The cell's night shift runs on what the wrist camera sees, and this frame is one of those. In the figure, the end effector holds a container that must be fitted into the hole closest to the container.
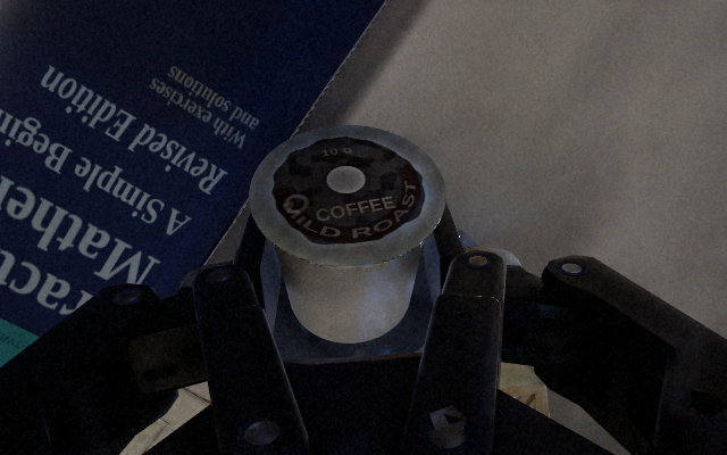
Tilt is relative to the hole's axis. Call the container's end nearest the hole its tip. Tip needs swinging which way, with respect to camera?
Away from the camera.
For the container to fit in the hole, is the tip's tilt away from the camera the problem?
No
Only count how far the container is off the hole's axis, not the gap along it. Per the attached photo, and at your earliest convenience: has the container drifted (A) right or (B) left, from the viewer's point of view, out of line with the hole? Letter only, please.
B
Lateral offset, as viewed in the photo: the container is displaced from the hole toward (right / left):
Left
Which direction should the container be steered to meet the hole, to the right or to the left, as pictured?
It should be steered to the right.
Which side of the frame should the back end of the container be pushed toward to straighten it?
Left
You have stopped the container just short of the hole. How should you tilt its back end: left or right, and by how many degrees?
Left, 4°
